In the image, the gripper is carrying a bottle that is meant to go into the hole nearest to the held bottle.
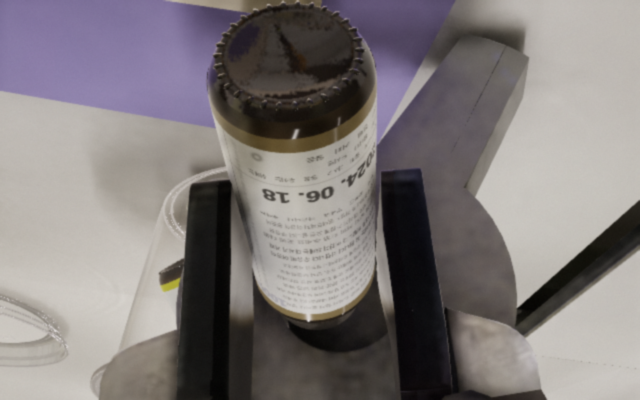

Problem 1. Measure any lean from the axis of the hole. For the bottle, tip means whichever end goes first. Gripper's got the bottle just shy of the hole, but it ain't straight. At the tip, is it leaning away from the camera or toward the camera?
Toward
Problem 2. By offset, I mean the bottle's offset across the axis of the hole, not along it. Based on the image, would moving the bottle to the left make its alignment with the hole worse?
Yes
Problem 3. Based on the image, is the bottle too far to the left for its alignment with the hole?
Yes
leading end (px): [317, 290]
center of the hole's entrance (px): [341, 288]
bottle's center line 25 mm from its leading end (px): [310, 228]
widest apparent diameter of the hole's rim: 130 px
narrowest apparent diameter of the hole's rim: 120 px
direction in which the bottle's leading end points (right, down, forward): [0.05, 0.56, 0.82]
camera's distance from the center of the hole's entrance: 16.2 cm
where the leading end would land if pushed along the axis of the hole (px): [318, 292]
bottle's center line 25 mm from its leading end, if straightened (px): [298, 238]
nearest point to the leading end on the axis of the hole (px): [340, 286]
